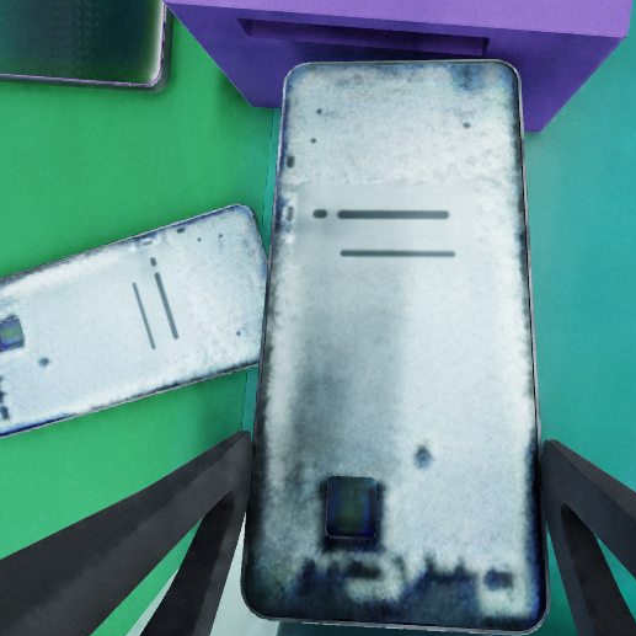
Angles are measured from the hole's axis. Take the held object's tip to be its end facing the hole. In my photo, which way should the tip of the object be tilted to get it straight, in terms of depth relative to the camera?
Toward the camera
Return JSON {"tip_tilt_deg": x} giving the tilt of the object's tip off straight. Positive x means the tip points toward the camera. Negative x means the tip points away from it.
{"tip_tilt_deg": -16}
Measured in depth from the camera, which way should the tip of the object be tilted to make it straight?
Toward the camera
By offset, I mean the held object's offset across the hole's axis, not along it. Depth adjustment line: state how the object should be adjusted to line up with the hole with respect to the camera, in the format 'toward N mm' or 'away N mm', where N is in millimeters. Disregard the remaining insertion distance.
toward 5.1 mm
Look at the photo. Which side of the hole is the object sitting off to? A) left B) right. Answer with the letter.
B
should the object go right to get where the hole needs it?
no
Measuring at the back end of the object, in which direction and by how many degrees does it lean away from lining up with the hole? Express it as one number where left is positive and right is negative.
-4°
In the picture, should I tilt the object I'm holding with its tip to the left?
No
